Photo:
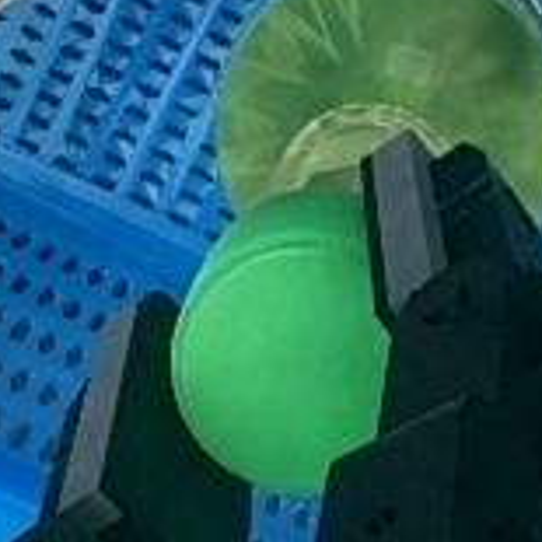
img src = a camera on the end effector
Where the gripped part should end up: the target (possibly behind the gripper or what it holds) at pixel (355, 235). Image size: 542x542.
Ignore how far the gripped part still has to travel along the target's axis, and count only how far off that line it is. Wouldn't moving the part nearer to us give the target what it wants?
No

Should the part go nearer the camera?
No
